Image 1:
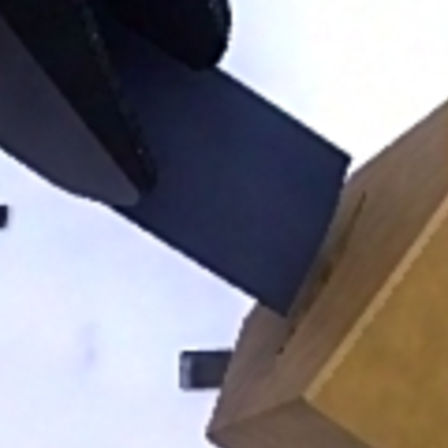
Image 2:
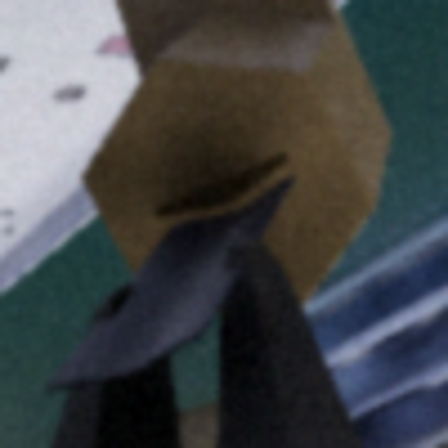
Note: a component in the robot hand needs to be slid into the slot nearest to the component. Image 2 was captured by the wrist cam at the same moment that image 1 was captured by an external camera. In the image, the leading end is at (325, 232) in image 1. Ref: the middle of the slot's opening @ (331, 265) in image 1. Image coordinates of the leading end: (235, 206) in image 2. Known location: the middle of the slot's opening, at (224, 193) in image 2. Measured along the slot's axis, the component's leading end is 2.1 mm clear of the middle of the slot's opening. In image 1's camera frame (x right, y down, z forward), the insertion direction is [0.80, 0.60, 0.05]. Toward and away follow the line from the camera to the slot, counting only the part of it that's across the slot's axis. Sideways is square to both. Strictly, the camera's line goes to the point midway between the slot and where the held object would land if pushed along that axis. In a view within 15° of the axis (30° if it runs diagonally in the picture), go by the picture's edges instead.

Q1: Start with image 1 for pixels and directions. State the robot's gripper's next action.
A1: Tilt the component's rear end 3.6 deg up in the image and 3.4 deg away from the camera, pivoting on its leading end. Shift the component 2 mm down in the image. Then slide it straight in.
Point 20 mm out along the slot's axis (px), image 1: (120, 109)
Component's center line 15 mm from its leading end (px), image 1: (159, 124)
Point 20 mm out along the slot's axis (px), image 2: (175, 270)
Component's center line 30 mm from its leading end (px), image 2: (132, 359)
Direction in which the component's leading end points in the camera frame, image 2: [0.20, -0.26, 0.95]
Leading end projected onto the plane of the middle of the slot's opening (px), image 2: (239, 199)
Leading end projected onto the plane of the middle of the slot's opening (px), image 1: (346, 247)
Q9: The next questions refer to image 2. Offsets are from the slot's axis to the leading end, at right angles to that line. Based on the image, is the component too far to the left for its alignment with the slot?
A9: No
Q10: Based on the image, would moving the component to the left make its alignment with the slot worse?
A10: No
